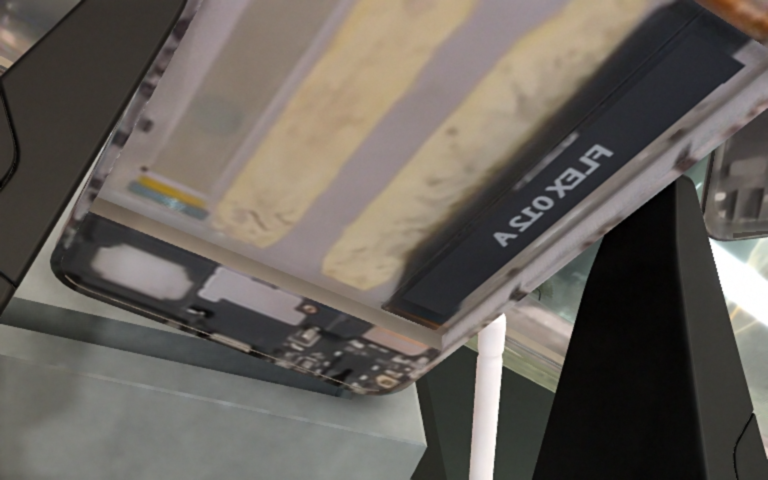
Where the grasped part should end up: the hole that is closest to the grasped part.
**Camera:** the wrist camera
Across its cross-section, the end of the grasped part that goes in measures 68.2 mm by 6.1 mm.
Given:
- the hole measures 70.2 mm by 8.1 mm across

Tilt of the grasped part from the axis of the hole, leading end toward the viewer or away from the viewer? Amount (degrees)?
Away, 18.8°
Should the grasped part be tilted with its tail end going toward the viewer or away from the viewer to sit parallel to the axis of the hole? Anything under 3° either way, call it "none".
Away
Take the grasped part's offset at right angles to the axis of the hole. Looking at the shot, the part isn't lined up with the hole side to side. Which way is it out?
Right
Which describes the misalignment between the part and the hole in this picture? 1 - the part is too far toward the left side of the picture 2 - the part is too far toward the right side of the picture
2
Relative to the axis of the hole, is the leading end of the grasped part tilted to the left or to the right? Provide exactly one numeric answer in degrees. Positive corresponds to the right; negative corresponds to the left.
-11.8
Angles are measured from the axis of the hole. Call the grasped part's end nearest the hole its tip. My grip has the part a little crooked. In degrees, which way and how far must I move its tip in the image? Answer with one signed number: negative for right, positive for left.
-11.8°
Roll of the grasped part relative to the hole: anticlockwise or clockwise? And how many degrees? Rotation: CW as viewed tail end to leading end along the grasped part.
Clockwise, 0.9°
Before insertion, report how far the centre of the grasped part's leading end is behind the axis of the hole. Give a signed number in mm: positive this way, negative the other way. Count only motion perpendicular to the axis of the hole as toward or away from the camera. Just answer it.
0.4
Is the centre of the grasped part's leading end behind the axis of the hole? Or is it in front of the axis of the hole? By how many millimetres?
Behind, 0.4 mm
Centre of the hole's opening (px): [171, 346]
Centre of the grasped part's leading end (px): [226, 333]
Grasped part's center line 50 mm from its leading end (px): [360, 176]
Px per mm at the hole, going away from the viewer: 3.5
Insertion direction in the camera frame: [-0.35, 0.81, 0.47]
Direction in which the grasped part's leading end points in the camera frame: [-0.51, 0.52, 0.68]
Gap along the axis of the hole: 6.4 mm
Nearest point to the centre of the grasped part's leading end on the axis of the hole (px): [180, 319]
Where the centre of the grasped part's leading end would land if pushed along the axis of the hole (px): [217, 358]
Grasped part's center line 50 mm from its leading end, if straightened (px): [312, 91]
